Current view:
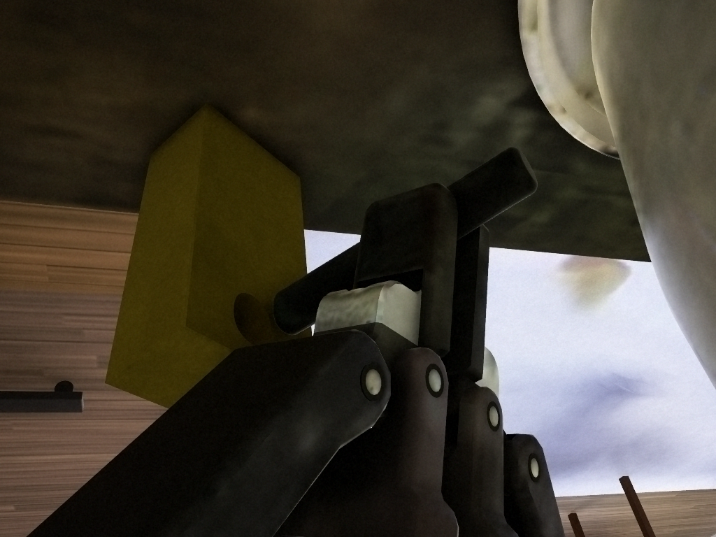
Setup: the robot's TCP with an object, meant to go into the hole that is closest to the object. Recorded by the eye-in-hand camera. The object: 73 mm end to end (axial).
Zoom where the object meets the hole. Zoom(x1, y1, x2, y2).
zoom(170, 220, 360, 410)
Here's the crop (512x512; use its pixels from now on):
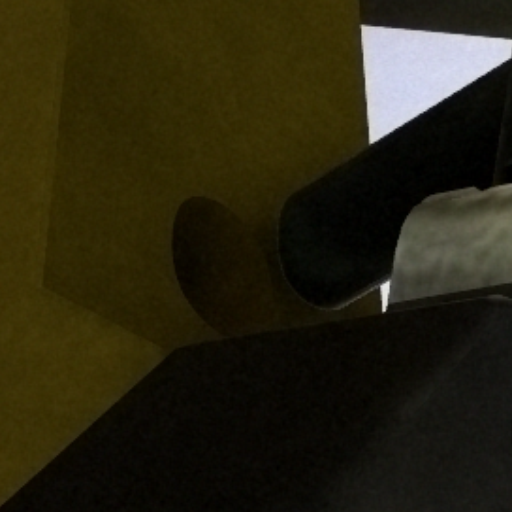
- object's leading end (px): (303, 257)
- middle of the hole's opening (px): (224, 268)
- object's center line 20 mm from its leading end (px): (458, 163)
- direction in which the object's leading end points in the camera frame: [-0.77, 0.47, 0.44]
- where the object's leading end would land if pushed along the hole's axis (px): (275, 276)
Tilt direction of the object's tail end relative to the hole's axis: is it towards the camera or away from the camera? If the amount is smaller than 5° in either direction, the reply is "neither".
neither
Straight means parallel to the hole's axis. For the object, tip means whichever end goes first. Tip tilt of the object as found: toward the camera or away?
As found, the tip is tilted 2.1° away from the camera.
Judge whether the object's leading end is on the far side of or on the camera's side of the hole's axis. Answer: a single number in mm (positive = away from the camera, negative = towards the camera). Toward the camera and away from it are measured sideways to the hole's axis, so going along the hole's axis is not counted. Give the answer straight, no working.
6.5
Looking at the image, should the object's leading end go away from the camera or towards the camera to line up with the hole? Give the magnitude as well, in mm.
towards, 6.5 mm
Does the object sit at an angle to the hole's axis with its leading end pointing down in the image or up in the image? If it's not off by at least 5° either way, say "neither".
neither
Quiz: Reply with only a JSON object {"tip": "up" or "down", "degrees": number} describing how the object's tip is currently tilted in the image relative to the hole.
{"tip": "up", "degrees": 1.8}
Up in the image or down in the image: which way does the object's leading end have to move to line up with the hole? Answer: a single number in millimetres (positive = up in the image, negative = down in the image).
3.4
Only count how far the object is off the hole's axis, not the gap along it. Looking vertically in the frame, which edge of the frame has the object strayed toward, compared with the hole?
The bottom edge
